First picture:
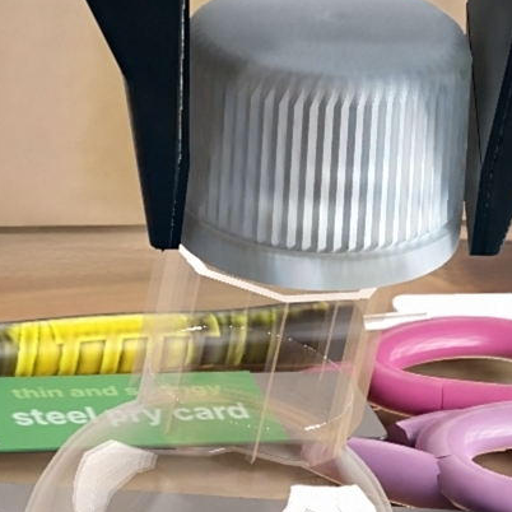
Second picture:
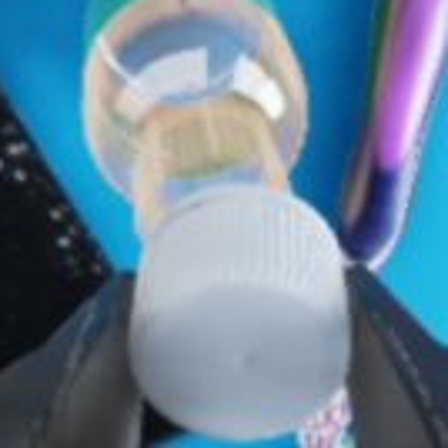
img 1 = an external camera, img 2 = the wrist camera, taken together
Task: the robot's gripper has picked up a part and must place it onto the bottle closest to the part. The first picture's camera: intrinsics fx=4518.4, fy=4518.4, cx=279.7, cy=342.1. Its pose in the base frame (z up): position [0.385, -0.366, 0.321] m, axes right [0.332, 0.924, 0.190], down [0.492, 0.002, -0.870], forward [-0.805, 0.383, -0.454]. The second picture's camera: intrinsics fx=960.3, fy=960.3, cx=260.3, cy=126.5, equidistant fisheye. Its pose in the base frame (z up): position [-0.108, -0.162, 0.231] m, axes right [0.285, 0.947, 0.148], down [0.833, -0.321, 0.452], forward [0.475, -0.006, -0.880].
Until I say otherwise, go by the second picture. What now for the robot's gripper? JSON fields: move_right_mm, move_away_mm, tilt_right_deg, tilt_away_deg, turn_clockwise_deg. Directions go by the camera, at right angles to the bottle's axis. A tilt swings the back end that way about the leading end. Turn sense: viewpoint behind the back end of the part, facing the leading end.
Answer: {"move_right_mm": -1.9, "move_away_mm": -5.5, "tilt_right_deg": 8, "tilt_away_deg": 3, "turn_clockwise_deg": 0}

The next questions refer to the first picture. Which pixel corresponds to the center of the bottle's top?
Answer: (279,246)

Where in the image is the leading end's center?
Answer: (315,227)

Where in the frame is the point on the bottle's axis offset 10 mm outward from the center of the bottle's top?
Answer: (296,166)

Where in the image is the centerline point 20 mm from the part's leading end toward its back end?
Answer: (325,58)

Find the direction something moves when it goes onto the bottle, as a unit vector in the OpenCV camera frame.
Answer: [-0.19, 0.87, 0.45]

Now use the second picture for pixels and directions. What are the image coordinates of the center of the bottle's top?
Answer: (218,226)

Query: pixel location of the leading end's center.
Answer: (240,270)

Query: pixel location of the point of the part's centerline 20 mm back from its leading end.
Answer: (239,350)

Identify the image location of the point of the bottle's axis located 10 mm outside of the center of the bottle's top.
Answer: (226,262)

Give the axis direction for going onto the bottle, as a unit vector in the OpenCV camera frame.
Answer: [-0.15, -0.45, 0.88]

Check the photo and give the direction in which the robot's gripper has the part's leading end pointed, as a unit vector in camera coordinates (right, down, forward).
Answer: [-0.01, -0.43, 0.90]

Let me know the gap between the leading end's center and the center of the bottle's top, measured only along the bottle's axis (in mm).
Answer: 5.4 mm

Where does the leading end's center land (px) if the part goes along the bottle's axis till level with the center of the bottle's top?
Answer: (236,251)

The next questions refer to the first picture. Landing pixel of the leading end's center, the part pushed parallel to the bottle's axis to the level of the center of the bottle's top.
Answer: (306,270)

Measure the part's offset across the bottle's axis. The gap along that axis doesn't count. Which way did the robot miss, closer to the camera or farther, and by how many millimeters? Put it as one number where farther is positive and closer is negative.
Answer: -4.6 mm

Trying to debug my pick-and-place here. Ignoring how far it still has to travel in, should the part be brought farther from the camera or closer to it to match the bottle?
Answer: Farther
